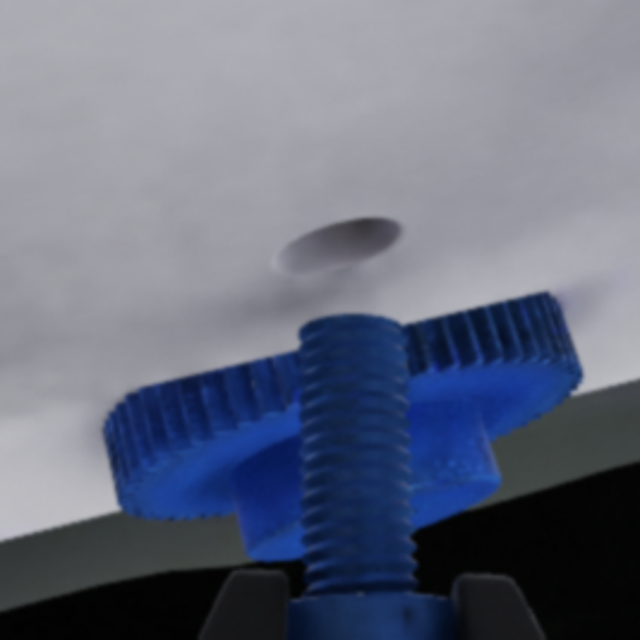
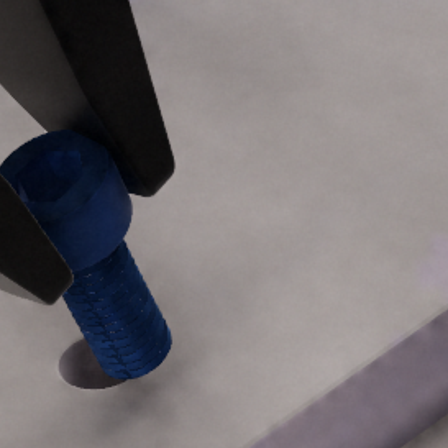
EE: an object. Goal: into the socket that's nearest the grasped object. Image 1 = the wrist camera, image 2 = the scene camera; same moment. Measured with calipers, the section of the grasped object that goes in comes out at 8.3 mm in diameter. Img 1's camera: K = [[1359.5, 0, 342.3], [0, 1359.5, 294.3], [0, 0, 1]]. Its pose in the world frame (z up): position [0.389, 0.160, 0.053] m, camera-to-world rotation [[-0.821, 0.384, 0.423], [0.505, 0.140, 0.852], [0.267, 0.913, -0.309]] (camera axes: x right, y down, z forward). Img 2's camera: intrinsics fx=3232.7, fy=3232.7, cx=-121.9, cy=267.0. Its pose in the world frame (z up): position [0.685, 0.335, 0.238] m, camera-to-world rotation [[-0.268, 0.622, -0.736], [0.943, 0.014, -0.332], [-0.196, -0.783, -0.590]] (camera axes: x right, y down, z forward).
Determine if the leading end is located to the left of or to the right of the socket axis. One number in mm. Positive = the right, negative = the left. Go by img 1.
-0.7
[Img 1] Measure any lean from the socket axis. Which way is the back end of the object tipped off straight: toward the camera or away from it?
The back end is tipped toward the camera.
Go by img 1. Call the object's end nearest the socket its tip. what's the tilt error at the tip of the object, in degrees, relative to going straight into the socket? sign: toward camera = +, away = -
-2°
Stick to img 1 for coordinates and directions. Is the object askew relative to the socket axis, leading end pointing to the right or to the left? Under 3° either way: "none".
right
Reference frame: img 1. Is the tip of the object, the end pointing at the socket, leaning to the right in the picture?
Yes
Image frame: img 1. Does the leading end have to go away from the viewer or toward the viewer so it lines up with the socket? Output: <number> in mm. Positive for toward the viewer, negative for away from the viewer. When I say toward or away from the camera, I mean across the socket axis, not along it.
6.3
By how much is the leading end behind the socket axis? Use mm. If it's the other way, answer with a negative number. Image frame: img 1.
6.3
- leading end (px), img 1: (352, 331)
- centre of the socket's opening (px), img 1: (338, 249)
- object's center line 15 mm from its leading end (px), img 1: (359, 531)
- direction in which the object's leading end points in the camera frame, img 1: [-0.03, -0.94, 0.33]
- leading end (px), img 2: (136, 351)
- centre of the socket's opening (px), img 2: (100, 359)
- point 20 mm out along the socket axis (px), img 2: (70, 212)
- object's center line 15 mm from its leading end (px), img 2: (90, 259)
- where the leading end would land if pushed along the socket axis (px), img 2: (142, 381)
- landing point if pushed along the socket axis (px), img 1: (337, 279)
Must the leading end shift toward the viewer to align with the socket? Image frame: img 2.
no
